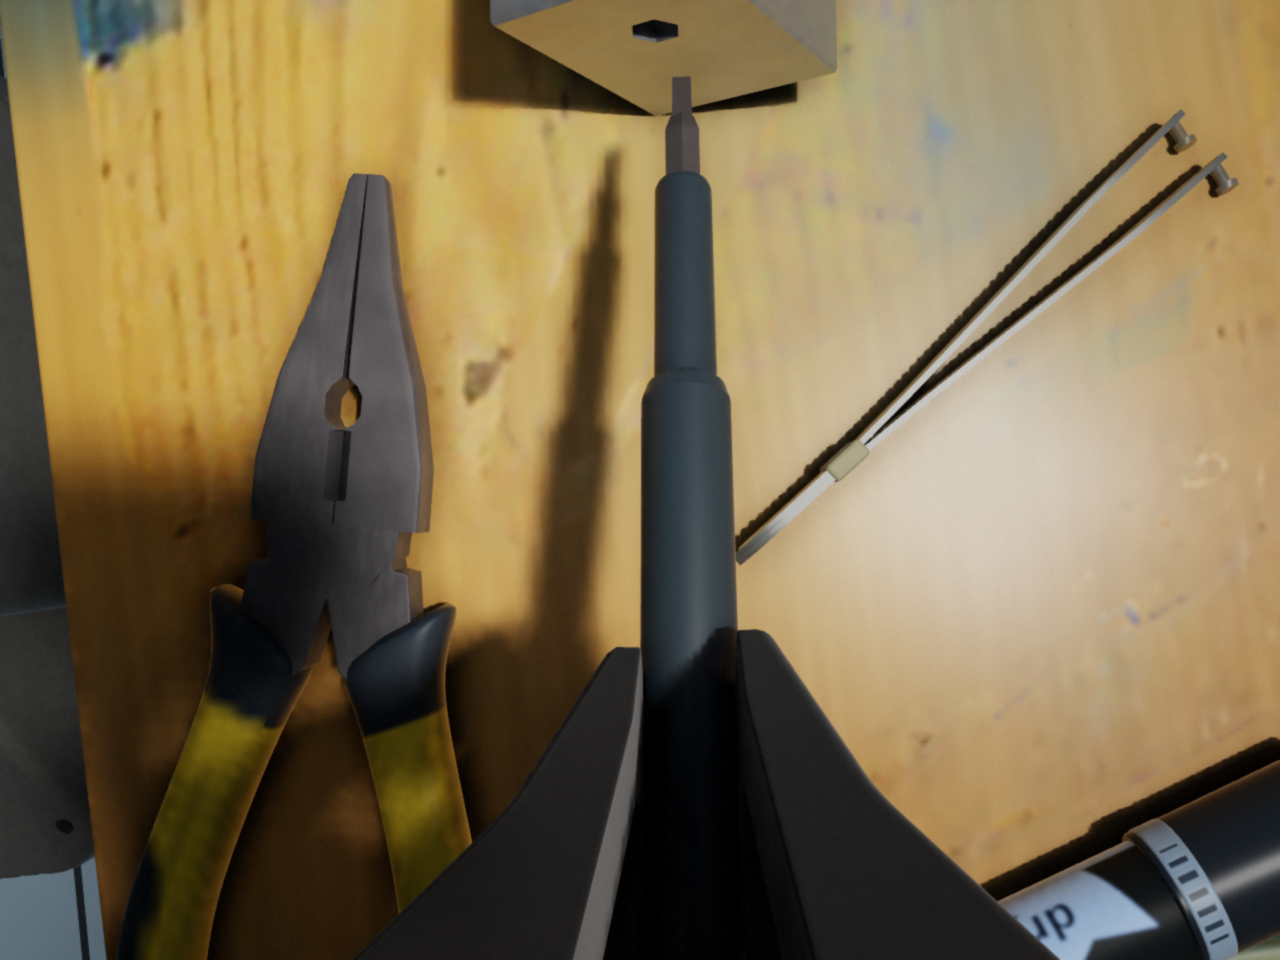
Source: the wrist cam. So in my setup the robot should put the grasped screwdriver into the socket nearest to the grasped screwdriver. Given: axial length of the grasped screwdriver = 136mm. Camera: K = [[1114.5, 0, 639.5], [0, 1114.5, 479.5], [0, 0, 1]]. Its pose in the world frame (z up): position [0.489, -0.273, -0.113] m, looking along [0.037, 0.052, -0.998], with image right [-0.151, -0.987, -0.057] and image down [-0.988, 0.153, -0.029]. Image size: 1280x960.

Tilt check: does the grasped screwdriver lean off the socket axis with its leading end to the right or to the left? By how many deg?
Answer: 0°
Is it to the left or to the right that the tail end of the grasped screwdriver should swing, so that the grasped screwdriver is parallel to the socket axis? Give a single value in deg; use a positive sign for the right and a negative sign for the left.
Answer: 0
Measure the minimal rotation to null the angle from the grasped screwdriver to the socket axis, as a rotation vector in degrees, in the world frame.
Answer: [-3, -21, 0]
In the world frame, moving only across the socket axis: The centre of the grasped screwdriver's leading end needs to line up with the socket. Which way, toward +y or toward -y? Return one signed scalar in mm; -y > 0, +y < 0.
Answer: -3
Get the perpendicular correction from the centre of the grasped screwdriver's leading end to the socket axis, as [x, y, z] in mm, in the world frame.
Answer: [0.5, 3.4, -2.7]
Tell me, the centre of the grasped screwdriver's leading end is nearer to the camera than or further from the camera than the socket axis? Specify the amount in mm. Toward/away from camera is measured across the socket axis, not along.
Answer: nearer, 3 mm
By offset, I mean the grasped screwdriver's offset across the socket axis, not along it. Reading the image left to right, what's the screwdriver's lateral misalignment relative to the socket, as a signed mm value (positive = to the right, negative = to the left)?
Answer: +3 mm
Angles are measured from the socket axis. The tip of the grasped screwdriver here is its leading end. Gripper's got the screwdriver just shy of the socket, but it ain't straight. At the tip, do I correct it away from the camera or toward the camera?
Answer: Toward
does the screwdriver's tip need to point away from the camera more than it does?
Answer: no
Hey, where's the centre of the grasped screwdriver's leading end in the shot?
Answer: (681, 77)
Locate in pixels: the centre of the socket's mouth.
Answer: (655, 31)
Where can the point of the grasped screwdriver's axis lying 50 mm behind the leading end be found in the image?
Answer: (686, 418)
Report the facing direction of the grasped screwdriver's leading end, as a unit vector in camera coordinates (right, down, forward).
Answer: [0.00, -0.92, 0.38]
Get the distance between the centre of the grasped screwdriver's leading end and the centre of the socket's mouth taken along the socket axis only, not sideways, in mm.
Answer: 8 mm
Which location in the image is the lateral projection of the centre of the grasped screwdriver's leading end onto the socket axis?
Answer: (656, 86)
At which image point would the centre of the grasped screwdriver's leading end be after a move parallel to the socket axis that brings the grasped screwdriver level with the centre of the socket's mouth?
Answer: (680, 21)
